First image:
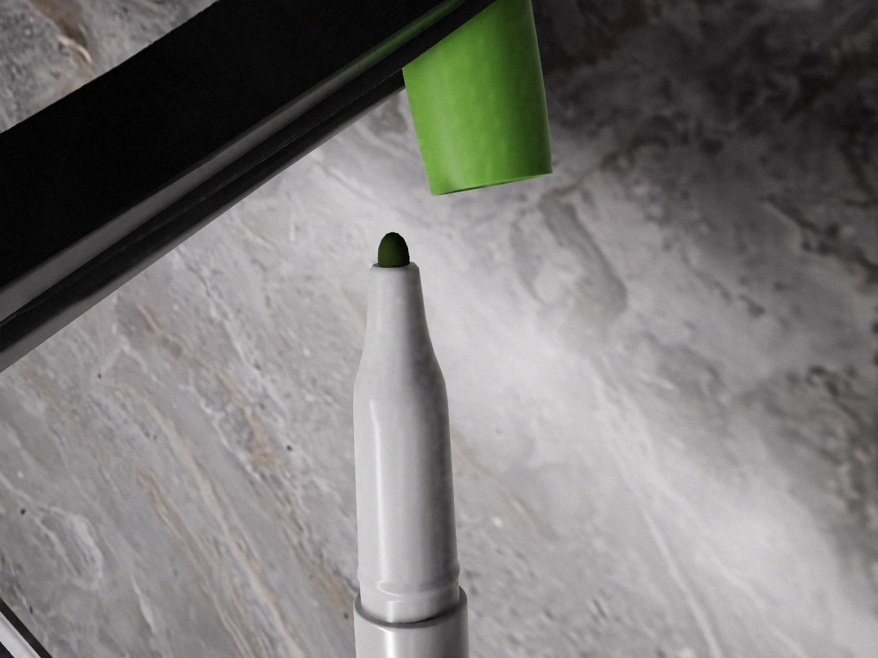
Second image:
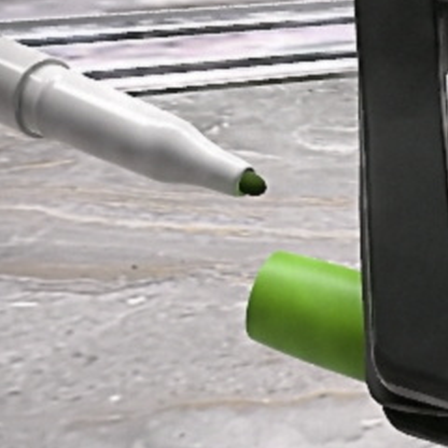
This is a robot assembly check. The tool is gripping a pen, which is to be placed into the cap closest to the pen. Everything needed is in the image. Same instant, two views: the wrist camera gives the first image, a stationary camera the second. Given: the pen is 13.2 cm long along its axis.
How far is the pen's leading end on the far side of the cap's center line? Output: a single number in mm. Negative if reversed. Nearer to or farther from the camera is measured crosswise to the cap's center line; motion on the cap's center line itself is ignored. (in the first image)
-8.1
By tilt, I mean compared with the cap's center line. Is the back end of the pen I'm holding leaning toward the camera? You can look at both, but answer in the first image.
No.
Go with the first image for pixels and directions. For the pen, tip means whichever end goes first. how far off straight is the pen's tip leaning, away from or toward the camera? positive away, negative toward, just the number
-7°
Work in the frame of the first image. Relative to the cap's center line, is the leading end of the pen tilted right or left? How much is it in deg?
Right, 8 degrees
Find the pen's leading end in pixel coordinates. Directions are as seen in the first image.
(392, 231)
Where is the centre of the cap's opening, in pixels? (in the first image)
(491, 184)
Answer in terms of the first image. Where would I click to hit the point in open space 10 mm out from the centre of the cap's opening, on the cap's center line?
(511, 296)
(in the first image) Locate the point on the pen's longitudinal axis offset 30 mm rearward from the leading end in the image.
(409, 574)
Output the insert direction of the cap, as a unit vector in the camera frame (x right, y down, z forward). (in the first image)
[-0.18, -0.98, -0.11]
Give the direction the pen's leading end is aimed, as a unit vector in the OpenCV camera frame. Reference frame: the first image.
[-0.04, -0.97, -0.22]
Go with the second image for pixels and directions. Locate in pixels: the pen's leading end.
(265, 190)
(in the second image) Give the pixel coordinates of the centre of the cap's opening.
(267, 295)
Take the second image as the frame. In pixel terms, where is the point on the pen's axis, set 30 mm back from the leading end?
(61, 105)
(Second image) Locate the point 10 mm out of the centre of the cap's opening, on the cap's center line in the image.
(189, 269)
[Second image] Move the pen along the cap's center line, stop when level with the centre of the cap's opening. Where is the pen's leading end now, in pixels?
(284, 196)
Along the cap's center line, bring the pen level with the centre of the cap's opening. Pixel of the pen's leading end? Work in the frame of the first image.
(386, 202)
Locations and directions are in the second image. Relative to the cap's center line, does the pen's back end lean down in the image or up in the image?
Up
